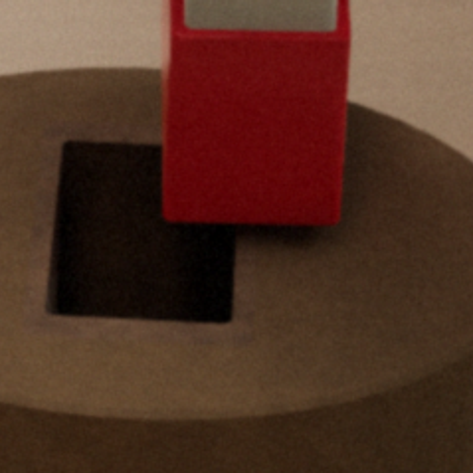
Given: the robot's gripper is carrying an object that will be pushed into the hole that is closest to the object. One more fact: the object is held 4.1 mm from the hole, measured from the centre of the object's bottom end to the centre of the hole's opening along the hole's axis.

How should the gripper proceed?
Swing the object's rear end 7 degrees to the far side, pivoting on its leading end. Turn it 2 degrees clockwise, as seen from its rear end. Shift the object 9.7 mm left and 17.3 mm to the near side. Then push it straight in.

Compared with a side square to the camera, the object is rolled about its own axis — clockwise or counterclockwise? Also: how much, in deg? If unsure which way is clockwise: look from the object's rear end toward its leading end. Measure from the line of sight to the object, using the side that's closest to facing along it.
counterclockwise, 2 degrees

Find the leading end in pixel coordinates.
(248, 120)

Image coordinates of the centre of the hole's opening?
(145, 229)

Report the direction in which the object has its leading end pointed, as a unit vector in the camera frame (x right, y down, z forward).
[0.00, 0.81, 0.59]

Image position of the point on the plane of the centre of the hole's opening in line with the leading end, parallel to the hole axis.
(245, 157)
